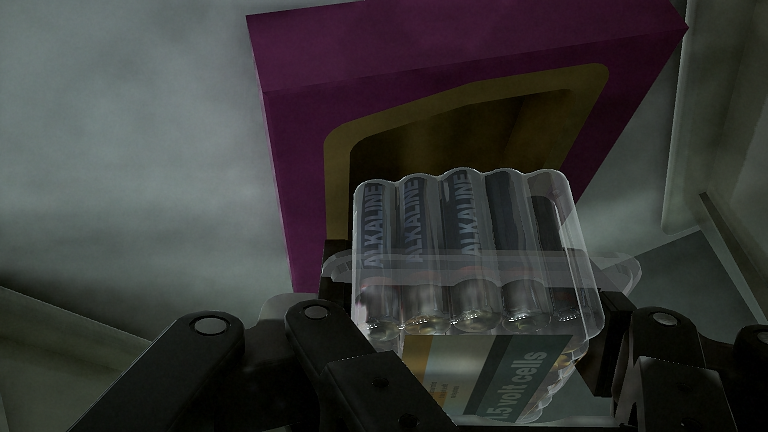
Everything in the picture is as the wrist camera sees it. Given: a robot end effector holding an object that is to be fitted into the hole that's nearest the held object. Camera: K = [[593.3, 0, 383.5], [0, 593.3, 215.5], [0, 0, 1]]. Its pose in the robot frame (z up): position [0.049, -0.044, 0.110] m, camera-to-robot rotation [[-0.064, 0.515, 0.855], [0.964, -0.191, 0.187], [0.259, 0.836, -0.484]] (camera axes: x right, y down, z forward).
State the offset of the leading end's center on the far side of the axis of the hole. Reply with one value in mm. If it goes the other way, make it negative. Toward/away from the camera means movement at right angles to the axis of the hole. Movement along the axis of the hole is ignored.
+7.0

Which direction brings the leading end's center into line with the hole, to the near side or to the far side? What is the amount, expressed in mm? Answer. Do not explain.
7.0 mm to the near side

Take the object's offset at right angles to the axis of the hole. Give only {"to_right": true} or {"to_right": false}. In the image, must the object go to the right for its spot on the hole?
{"to_right": true}

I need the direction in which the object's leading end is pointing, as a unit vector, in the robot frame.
[0.12, 0.26, -0.96]

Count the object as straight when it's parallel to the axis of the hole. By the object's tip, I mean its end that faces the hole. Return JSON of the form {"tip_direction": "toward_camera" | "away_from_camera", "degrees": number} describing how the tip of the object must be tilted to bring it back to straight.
{"tip_direction": "toward_camera", "degrees": 11}

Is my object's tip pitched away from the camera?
Yes.

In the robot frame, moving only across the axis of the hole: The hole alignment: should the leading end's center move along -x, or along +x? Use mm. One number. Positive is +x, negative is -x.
-8.5

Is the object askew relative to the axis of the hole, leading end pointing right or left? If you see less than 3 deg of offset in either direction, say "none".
Right

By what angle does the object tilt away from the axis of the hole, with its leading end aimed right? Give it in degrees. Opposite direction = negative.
+12

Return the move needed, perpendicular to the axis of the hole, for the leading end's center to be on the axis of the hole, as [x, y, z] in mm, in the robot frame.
[-8.5, 3.1, 0.0]

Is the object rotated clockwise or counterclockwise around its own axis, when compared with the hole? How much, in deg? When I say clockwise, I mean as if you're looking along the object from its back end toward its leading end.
0 deg
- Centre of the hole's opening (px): (448, 185)
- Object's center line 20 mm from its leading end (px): (453, 300)
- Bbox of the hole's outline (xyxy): [347, 92, 574, 257]
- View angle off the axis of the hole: 60 deg
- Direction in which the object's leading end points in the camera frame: [-0.01, -0.79, 0.61]
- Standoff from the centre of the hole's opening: 13.1 mm
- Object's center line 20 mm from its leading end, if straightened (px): (470, 302)
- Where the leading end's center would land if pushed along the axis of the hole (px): (434, 203)
